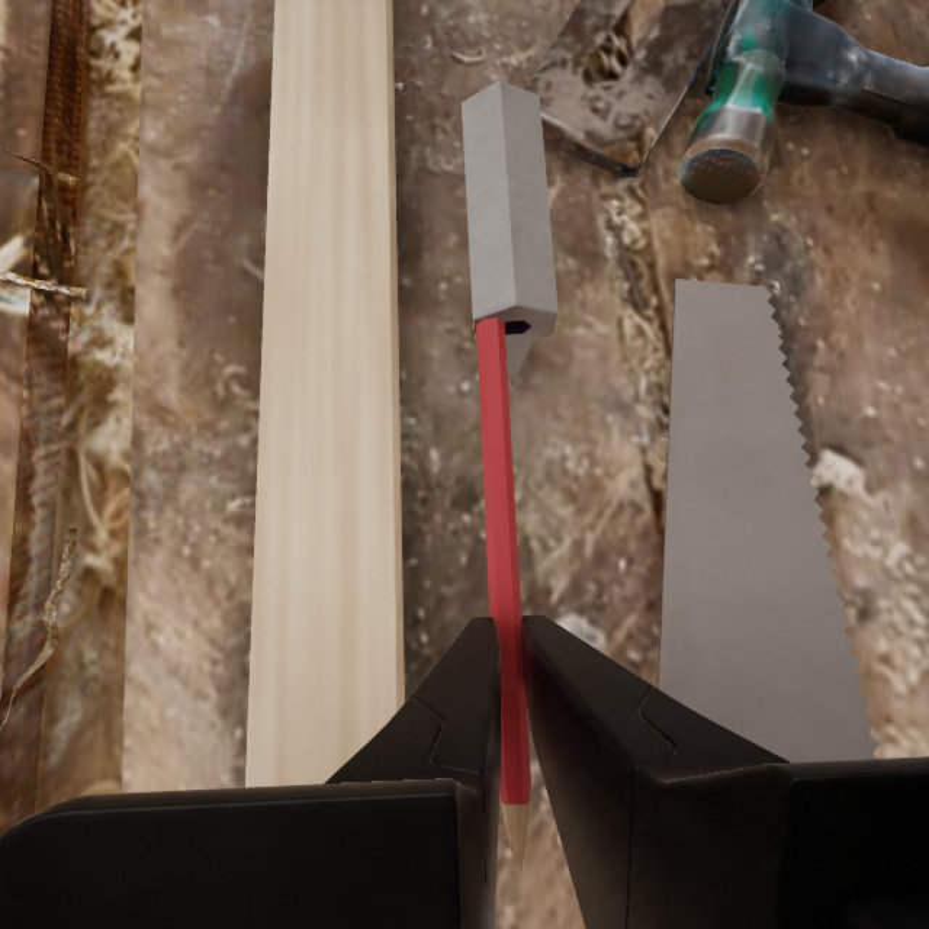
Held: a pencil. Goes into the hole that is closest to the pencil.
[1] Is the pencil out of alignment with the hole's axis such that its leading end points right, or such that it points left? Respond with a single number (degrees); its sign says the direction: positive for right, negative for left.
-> 0.4
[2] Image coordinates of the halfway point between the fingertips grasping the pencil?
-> [502, 643]
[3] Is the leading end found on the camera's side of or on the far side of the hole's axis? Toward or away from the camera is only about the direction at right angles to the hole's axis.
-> camera's side
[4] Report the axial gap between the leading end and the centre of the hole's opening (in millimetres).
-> 2.5 mm
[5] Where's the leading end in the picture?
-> [490, 324]
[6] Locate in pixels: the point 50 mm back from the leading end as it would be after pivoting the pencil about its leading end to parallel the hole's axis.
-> [504, 560]
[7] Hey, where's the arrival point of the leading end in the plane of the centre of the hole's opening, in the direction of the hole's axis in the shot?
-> [489, 313]
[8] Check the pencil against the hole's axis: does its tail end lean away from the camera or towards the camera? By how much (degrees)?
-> towards, 0.9°
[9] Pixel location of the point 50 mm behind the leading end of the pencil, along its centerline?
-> [502, 560]
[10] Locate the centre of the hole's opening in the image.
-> [515, 327]
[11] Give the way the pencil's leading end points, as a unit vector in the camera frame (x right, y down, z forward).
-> [-0.04, -0.97, 0.23]
